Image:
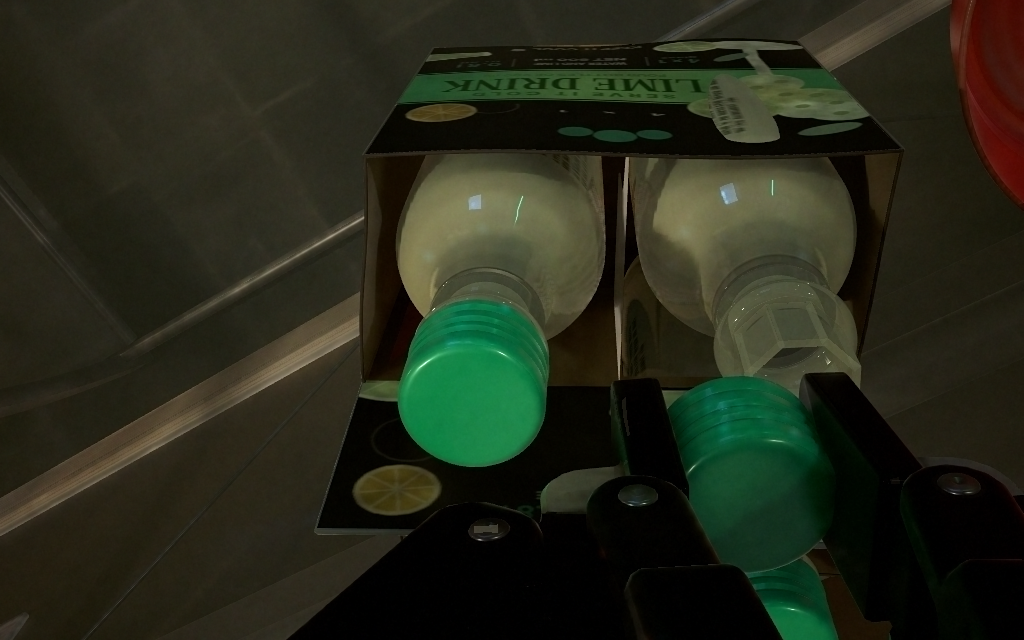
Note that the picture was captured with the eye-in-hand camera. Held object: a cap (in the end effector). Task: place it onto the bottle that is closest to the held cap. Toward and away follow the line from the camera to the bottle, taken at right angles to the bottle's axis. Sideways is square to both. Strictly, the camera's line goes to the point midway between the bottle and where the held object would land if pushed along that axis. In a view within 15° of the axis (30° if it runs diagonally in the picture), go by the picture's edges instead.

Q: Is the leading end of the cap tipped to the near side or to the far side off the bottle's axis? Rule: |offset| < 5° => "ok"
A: ok
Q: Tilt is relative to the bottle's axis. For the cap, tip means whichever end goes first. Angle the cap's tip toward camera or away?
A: away
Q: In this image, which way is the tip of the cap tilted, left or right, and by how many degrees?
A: Left, 2.3 degrees
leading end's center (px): (731, 442)
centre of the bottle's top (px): (801, 390)
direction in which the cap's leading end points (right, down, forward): [0.01, -0.45, 0.89]
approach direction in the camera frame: [0.06, -0.44, 0.89]
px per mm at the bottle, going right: 6.2
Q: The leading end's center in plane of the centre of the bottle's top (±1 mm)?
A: no
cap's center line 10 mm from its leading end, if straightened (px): (740, 478)
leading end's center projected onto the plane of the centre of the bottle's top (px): (723, 405)
